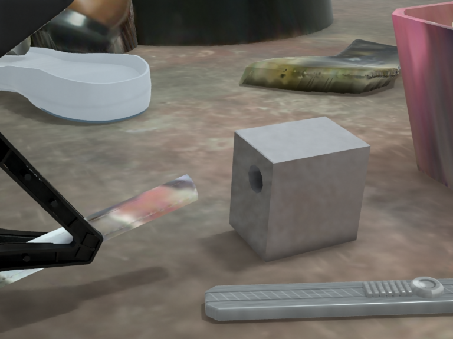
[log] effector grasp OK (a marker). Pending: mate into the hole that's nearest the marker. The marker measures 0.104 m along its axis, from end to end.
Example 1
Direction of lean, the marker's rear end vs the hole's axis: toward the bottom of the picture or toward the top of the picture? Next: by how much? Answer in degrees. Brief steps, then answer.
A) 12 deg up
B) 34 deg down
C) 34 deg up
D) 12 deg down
Leading end at x=191, y=187
50 mm back along its center line: x=94, y=229
If it were straight, that would be at x=89, y=206
The difference has a component of 23.4 px toward the bottom of the picture
At about 2.21 px/mm, that's 23.4 / 2.21 = 10.6 mm
Its rear end leans asin(10.6 / 50) = 12° that way, so its leading end points toward the top of the picture
Answer: D
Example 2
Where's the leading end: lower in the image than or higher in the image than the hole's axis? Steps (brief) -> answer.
Leading end at x=191, y=187, hole at x=255, y=179
Gap along the axis ≈ 34.7 mm
Pushed straight in, it lands at x=254, y=175
Its miss has a component of 3.6 px toward the top of the picture
Scale that way ≈ 2.0 px/mm
Offset = 3.6 / 2.0 = 1.8 mm
Answer: higher
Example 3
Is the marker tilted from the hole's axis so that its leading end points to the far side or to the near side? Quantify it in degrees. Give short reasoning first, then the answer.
If it were straight, the marker would be seen about 68° from end-on
It's seen about 72° from end-on
Its rear end leans 72 - 68 = 4° to the far side, so its leading end points to the near side
Answer: 4 deg to the near side
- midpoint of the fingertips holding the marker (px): x=87, y=241
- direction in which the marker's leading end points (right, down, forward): [0.86, -0.37, 0.35]
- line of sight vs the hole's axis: 63 deg
